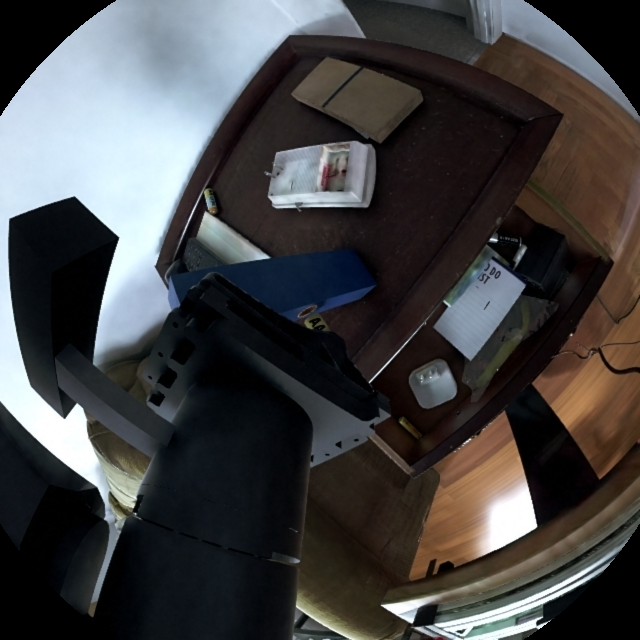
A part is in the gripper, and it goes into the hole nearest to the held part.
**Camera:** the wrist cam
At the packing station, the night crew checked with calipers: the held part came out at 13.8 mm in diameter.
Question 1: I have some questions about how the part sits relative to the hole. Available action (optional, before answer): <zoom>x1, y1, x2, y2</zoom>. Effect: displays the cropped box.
<zoom>250, 280, 350, 380</zoom>
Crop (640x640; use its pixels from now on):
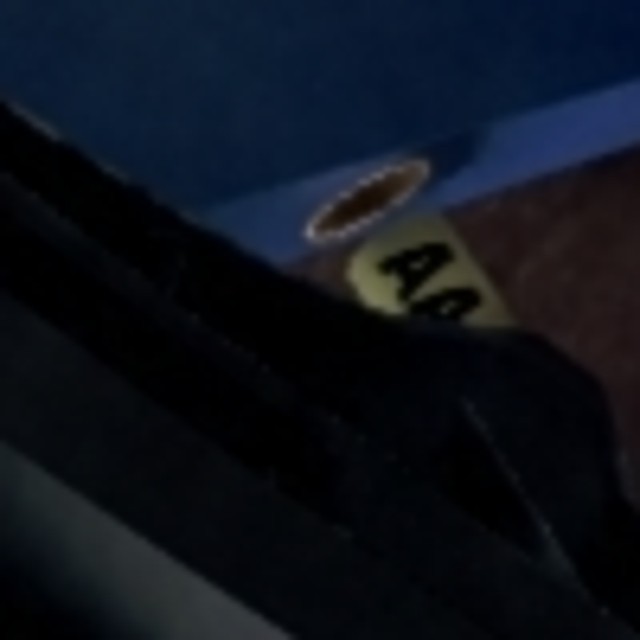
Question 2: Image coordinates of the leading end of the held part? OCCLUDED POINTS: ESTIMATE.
(393, 242)
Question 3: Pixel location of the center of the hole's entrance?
(367, 201)
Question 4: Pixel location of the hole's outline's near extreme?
(359, 187)
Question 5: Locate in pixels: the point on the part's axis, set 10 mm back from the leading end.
(436, 307)
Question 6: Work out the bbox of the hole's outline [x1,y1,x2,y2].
[312, 166, 422, 235]
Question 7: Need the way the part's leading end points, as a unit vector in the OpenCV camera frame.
[-0.52, -0.78, 0.33]
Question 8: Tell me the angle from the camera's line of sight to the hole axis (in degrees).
76
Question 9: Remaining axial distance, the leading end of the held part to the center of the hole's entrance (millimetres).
6 mm
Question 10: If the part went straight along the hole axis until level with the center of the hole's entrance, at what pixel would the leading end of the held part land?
(371, 203)
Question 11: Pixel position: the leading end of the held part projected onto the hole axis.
(390, 240)
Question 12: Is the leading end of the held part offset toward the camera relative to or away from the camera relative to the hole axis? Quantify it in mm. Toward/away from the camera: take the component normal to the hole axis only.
Unclear from this view: probably between 3 mm toward and 11 mm away. I'd look again from closer, or from another side.
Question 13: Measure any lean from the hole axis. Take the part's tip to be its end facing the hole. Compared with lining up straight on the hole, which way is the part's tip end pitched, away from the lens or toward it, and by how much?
Away from the lens, 8°
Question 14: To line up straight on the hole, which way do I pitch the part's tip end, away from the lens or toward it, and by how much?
Toward the lens, 8°
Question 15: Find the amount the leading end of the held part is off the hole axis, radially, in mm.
2
